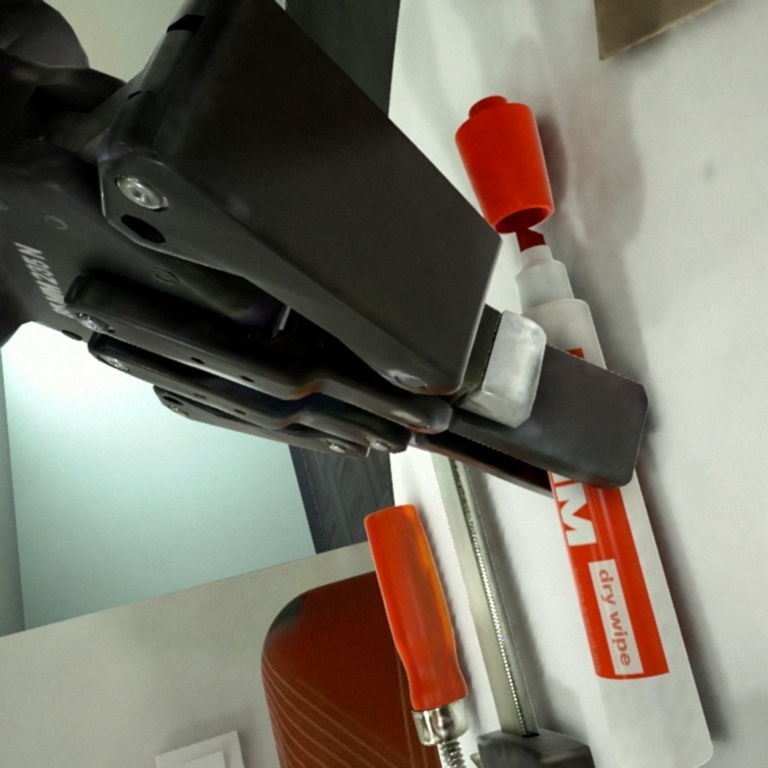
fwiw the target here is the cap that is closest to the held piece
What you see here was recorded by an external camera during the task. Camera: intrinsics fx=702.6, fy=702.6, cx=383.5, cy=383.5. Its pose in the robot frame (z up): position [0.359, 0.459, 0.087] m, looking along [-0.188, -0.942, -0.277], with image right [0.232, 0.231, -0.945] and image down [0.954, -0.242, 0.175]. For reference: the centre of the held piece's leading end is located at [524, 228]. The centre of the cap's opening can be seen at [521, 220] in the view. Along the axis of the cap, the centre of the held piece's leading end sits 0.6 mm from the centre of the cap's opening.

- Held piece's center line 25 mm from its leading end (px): [551, 334]
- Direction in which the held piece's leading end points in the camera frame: [-0.20, -0.96, 0.20]
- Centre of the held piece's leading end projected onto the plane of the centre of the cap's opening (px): [523, 226]

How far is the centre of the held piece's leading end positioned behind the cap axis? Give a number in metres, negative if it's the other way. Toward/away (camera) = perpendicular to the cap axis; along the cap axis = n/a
+0.0038

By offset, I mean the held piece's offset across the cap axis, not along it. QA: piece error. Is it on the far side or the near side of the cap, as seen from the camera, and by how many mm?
Far side, 3.8 mm

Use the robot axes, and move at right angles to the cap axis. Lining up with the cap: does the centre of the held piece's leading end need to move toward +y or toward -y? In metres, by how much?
0.0032 m +y

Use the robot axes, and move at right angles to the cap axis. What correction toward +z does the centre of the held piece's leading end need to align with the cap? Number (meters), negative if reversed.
+0.0021

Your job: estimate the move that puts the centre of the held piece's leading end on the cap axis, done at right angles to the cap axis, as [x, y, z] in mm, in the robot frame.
[0.0, 3.2, 2.1]

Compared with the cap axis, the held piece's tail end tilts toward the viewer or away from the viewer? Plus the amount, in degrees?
1° toward

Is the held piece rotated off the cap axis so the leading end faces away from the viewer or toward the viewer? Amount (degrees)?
1° away

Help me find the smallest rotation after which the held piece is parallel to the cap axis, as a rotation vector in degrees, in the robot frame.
[0, 2, 0]

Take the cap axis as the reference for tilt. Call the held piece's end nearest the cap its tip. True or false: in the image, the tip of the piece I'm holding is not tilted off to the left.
True

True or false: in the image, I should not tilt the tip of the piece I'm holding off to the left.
False
